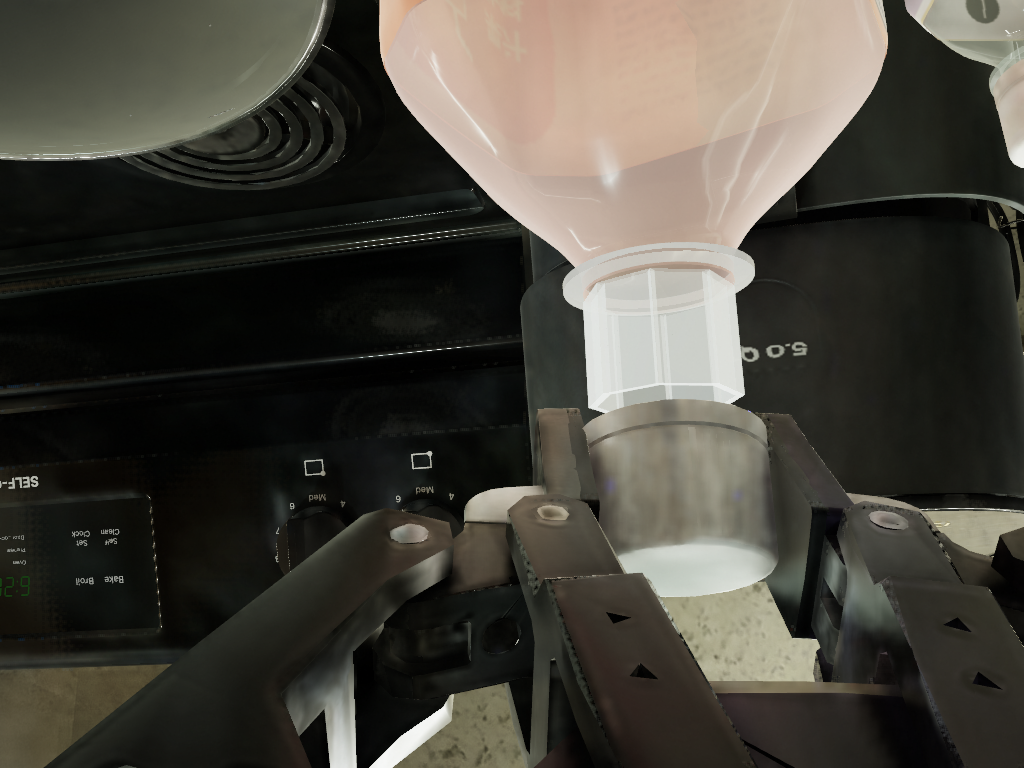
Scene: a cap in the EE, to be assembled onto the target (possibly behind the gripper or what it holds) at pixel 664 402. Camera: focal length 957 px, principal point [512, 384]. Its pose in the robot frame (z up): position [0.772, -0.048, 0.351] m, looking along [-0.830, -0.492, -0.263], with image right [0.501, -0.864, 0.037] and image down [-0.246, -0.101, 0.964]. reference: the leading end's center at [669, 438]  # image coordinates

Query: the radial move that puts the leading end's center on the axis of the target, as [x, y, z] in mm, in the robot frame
[-1.7, -1.0, 0.0]
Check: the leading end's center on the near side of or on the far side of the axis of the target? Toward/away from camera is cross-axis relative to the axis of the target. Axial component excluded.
near side
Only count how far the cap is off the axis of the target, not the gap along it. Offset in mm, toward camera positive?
1.9 mm
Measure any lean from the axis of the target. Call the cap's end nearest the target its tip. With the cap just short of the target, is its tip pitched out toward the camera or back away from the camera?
Back away from the camera
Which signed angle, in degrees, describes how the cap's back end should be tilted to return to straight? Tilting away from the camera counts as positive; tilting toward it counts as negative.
+13.4°
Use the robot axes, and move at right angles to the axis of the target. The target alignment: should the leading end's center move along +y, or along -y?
-y
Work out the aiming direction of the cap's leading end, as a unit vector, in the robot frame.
[-0.18, -0.15, -0.97]
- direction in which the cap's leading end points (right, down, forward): [0.00, -0.88, 0.48]
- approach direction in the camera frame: [-0.04, -0.96, 0.26]
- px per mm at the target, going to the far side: 1.4
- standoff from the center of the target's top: 6.7 mm
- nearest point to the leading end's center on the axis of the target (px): [667, 440]
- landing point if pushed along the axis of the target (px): [665, 399]
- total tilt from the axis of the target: 13.4 degrees
